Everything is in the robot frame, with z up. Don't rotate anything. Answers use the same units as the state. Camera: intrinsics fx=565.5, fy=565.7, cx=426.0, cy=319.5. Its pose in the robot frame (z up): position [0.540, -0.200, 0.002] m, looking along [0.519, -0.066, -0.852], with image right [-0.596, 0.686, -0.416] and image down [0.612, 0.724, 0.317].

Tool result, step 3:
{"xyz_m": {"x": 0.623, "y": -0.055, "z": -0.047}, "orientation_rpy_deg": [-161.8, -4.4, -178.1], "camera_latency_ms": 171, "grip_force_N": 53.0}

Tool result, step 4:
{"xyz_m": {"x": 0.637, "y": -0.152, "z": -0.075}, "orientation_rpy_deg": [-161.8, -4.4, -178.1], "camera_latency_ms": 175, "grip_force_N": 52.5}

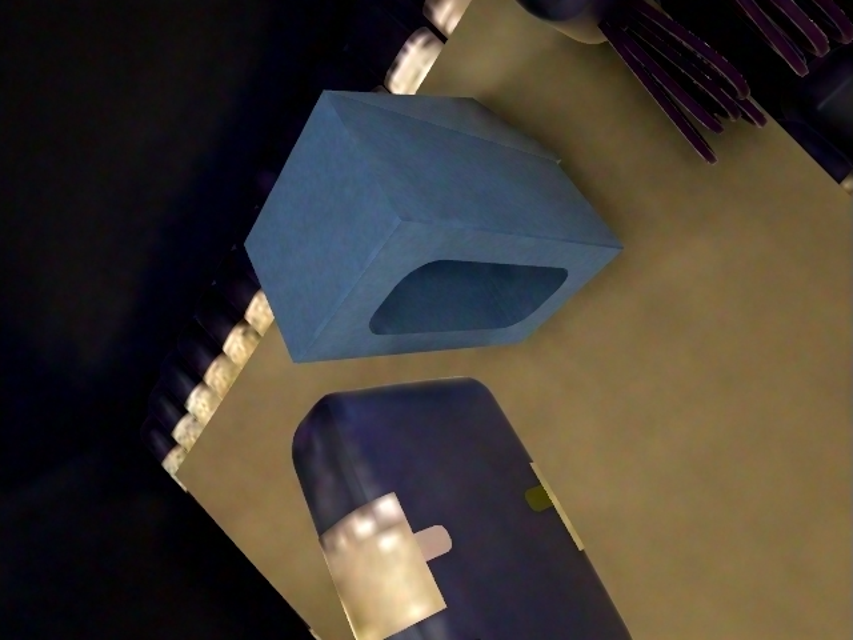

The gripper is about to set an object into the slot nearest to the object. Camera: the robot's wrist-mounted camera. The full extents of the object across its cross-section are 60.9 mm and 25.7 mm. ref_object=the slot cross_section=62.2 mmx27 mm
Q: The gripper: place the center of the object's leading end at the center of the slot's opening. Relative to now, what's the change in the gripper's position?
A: {"x": -0.033, "y": -0.002, "z": -0.012}
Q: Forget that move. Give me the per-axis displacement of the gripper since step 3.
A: {"x": 0.014, "y": -0.097, "z": -0.028}
